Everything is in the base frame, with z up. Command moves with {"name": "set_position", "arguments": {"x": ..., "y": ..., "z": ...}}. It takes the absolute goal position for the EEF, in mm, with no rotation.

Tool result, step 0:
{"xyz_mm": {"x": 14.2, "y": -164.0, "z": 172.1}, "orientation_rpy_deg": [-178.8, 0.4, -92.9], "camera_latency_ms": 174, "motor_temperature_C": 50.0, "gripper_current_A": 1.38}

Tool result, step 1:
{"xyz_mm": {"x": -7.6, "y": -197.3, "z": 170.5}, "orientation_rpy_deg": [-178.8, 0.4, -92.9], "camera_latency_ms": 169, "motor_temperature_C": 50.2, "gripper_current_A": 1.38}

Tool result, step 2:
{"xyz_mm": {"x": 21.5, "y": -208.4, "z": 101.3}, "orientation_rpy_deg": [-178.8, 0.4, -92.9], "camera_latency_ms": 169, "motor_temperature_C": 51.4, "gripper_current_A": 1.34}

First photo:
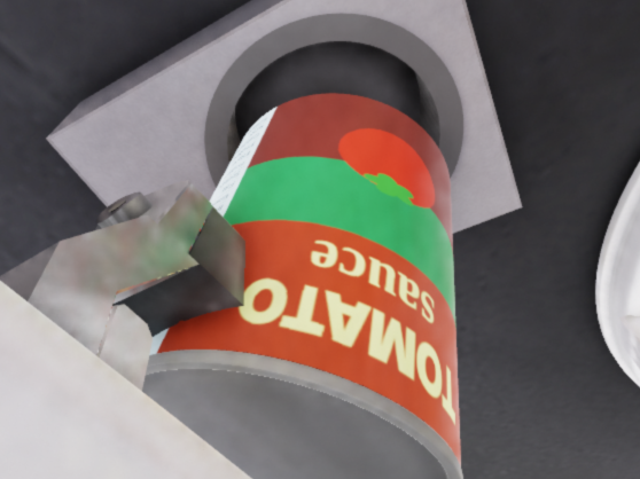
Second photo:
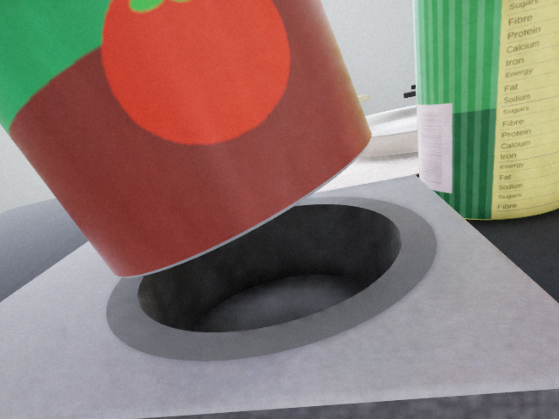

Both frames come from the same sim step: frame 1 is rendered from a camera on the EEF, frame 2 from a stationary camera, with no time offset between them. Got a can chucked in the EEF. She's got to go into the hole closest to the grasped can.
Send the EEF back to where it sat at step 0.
{"name": "set_position", "arguments": {"x": 14.2, "y": -164.0, "z": 172.1}}
